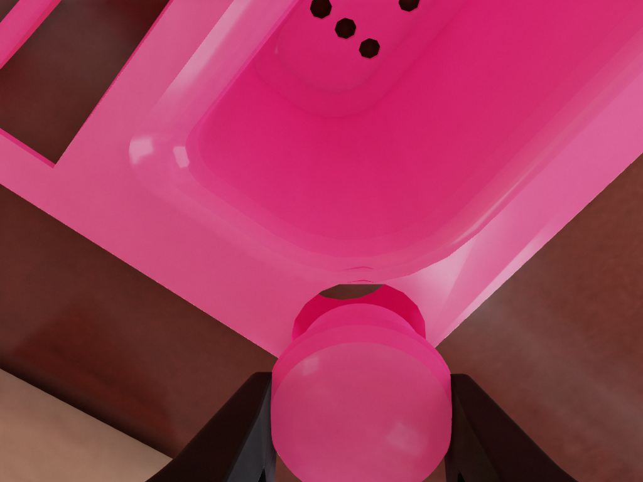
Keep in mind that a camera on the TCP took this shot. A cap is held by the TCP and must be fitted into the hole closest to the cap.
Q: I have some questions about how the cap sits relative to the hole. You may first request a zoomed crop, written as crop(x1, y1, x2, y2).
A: crop(240, 170, 530, 460)
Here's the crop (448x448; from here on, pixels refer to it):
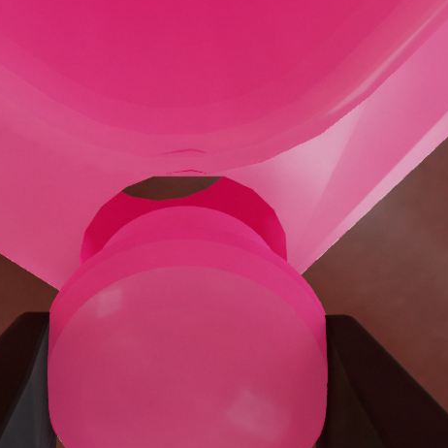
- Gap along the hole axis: 5.0 mm

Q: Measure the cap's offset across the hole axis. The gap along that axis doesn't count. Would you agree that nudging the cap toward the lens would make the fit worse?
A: No
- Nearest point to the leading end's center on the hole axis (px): [187, 283]
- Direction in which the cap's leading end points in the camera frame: [0.05, -0.31, 0.95]
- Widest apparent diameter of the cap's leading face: 196 px
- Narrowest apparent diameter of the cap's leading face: 175 px

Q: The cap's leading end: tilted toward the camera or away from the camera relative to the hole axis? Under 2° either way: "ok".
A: Away

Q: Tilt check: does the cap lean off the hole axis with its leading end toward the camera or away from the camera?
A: Away

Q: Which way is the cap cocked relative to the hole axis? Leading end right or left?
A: Right

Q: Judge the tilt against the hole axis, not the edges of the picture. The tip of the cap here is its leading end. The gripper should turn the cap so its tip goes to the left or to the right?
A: So the tip goes to the left.
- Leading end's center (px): [186, 296]
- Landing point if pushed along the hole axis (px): [182, 270]
